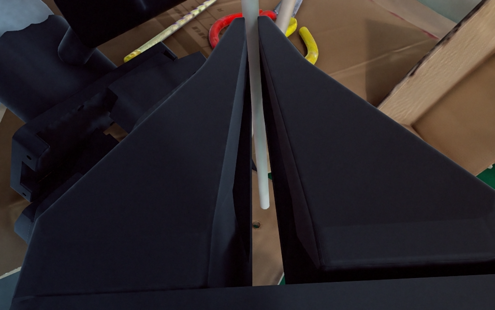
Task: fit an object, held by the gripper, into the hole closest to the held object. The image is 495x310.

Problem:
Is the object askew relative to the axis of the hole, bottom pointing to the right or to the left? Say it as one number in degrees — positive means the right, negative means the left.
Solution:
+12
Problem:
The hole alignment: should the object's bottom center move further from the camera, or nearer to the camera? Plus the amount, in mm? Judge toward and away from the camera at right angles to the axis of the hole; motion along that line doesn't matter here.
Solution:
Further, 2.4 mm
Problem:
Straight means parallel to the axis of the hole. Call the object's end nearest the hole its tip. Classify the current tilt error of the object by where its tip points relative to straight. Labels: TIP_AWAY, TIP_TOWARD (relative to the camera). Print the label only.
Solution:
TIP_AWAY
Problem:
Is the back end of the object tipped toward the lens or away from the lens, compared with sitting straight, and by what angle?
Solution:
Toward the lens, 10°
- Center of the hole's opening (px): [256, 224]
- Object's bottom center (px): [264, 205]
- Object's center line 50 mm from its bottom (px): [260, 143]
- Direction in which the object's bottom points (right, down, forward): [0.08, 0.61, 0.79]
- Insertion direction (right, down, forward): [-0.18, 0.66, 0.73]
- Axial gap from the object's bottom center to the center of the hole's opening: 22.9 mm
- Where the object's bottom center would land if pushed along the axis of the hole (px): [255, 228]
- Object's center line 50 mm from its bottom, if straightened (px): [292, 137]
